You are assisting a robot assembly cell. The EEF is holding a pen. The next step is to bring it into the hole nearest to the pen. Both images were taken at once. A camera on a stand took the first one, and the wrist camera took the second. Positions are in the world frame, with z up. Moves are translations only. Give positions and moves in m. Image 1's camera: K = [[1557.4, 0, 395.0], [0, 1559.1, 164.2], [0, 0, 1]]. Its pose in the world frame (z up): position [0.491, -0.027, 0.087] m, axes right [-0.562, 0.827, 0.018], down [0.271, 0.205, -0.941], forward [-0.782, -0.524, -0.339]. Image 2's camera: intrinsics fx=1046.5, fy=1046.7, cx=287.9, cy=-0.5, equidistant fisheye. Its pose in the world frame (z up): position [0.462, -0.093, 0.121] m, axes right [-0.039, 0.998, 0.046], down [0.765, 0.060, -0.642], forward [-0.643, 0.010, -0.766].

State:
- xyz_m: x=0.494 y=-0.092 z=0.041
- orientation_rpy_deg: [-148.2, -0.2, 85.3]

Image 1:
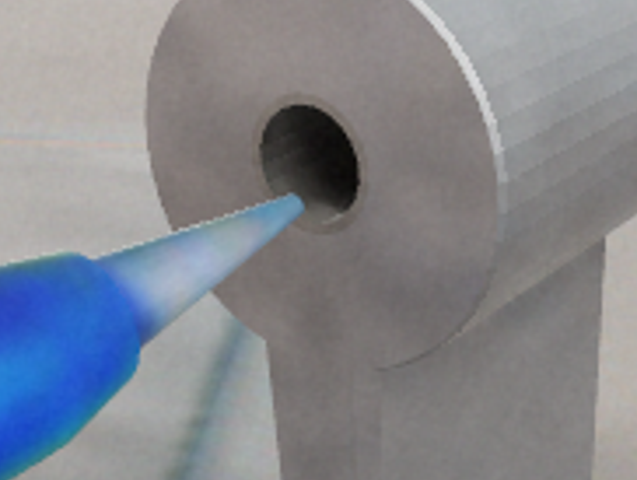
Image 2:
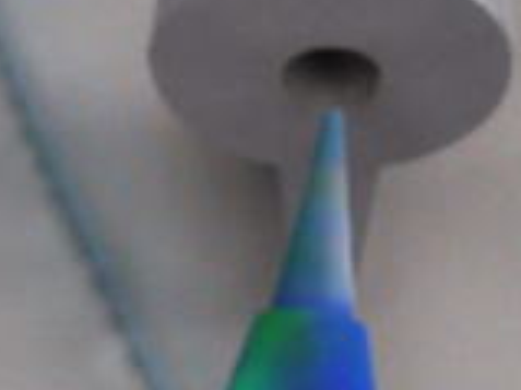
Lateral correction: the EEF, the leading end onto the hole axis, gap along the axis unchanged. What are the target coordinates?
x=0.494 y=-0.092 z=0.043
